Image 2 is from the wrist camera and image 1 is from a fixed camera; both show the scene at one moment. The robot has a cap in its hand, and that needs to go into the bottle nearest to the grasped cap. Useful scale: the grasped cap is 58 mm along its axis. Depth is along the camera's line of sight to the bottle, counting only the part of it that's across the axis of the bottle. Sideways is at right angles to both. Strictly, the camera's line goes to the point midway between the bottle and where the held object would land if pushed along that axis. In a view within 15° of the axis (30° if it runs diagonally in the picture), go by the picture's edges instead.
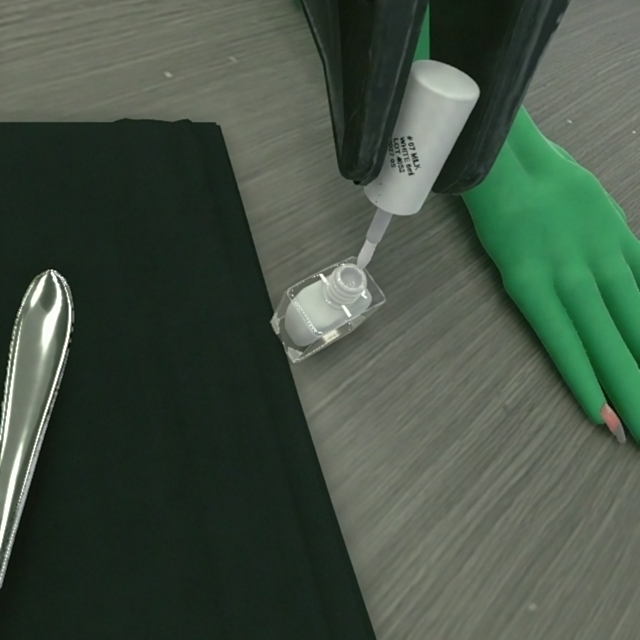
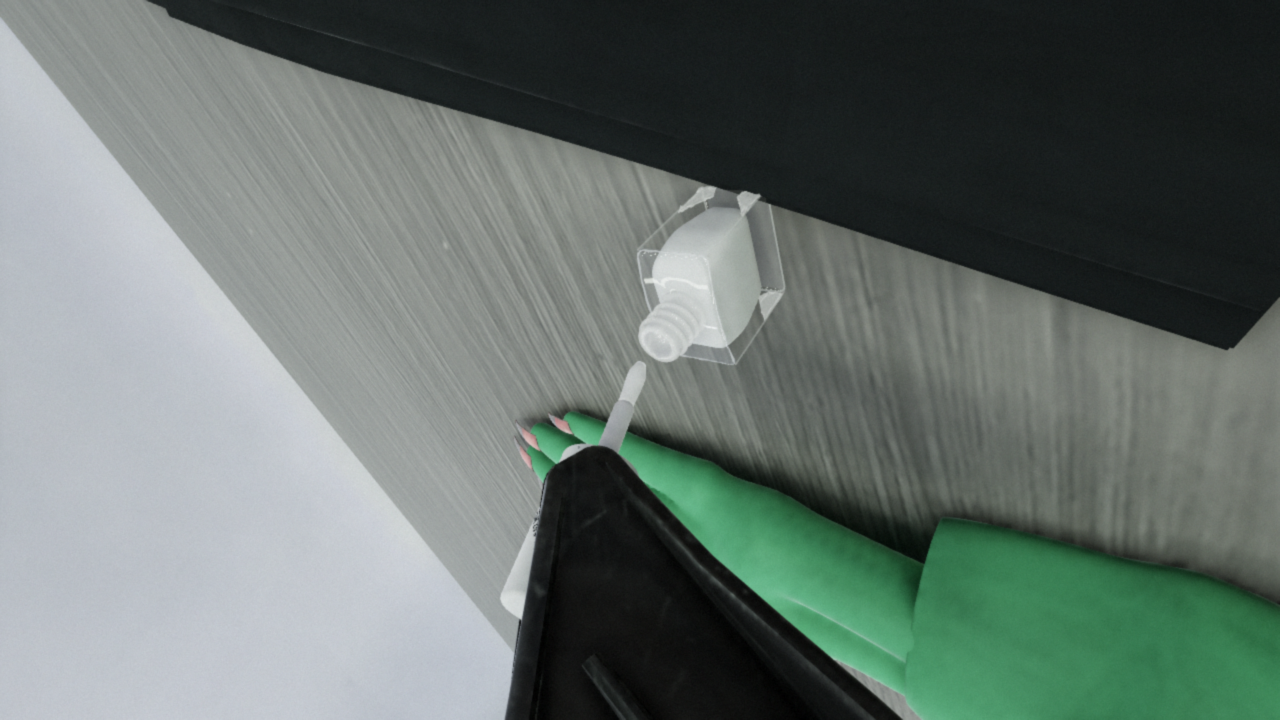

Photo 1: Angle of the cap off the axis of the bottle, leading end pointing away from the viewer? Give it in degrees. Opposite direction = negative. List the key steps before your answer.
If it were straight, the cap would be seen about 36° from end-on
It's seen about 48° from end-on
Its tail end leans 48 - 36 = 12° away from the viewer, so its leading end points toward the viewer
=> -12

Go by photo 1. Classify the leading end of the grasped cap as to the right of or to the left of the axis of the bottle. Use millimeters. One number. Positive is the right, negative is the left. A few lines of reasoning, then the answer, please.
Leading end at (360, 267), bottle at (351, 277)
Gap along the axis ≈ 6.5 mm
Pushed straight in, it lands at (352, 277)
Its miss has a component of 0.3 px to the right
Scale that way ≈ 3.17 px/mm
Offset = 0.3 / 3.17 = 0.1 mm
=> +0.1

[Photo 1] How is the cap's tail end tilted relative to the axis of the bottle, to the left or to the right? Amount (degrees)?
10° left

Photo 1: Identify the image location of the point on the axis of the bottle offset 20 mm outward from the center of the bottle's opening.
(377, 244)

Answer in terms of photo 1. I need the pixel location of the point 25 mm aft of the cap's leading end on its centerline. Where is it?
(389, 201)

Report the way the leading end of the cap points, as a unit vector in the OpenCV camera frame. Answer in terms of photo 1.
[-0.25, 0.60, 0.76]

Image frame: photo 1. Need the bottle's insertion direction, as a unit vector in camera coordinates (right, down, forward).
[-0.29, 0.37, 0.88]

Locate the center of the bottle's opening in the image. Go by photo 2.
(656, 345)

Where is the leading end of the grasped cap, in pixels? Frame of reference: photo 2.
(641, 364)

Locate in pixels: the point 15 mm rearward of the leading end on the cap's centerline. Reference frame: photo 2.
(620, 418)

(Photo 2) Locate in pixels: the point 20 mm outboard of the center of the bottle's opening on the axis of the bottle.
(606, 405)

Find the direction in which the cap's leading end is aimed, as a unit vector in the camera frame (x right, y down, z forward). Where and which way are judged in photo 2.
[0.29, -0.74, 0.61]

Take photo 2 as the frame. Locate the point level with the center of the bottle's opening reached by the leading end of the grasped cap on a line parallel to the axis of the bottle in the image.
(656, 346)
